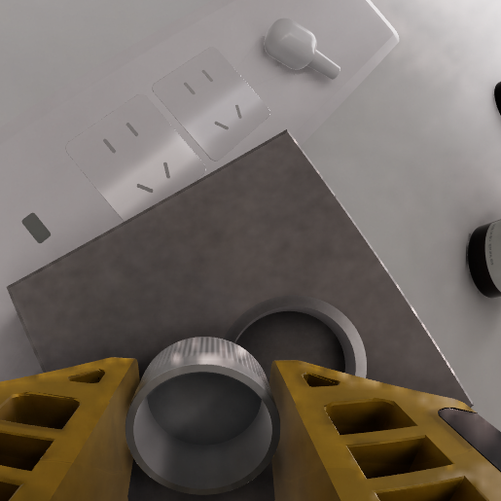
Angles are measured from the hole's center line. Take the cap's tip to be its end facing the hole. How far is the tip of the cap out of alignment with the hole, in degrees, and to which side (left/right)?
3 degrees, left
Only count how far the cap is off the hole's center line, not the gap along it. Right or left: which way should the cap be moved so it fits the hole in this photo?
right
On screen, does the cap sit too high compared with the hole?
No
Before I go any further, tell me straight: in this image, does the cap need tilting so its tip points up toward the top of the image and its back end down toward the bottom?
No
